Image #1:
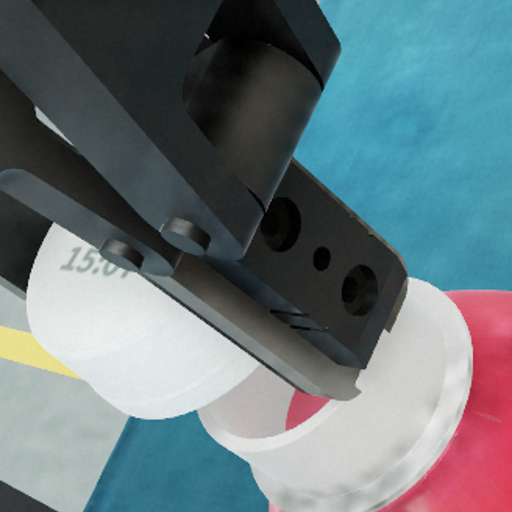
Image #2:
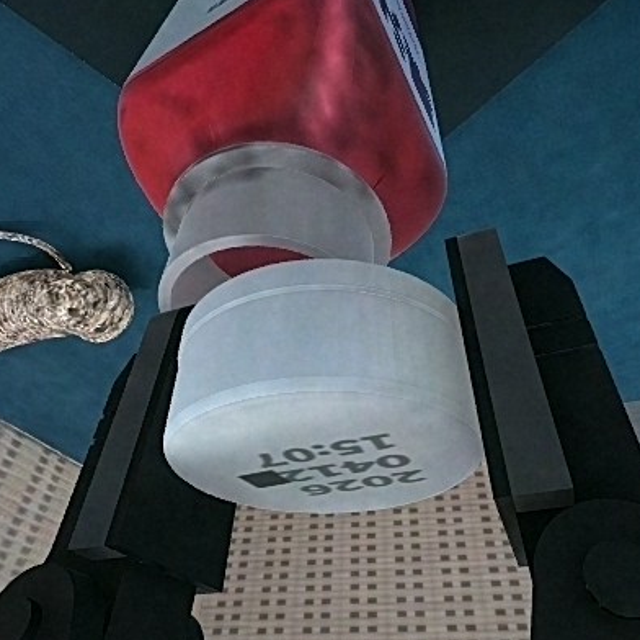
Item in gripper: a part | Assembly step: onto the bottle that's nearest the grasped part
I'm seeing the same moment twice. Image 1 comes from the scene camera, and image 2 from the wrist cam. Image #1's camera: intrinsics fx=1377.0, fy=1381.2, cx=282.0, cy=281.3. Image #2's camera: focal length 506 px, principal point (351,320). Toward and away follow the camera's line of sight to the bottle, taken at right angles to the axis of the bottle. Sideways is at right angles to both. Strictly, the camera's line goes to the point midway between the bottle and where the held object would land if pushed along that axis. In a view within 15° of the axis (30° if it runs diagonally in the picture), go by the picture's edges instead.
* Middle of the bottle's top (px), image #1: (283,341)
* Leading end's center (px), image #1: (205,297)
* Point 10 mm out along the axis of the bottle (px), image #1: (239,307)
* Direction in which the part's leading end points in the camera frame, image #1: [0.58, 0.55, 0.60]
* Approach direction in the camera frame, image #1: [0.61, 0.49, 0.63]
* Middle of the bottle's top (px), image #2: (268,318)
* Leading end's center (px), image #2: (327,354)
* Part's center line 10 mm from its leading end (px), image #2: (327,418)
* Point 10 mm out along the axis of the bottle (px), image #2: (260,371)
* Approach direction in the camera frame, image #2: [0.01, -0.76, 0.65]
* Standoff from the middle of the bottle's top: 8.3 mm
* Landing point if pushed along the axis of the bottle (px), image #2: (330,311)
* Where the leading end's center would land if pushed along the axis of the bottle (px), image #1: (242,324)

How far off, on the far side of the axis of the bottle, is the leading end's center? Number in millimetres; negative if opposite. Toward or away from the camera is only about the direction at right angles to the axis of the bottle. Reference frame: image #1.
9.9

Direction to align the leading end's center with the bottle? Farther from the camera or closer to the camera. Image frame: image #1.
Closer

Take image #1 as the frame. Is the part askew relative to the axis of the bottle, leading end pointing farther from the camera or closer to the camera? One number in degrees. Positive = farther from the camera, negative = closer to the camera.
-2

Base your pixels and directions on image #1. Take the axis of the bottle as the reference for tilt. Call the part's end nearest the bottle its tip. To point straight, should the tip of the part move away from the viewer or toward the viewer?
away

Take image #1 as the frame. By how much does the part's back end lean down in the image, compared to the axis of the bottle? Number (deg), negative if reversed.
-4

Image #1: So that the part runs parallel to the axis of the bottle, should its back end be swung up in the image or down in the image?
Down
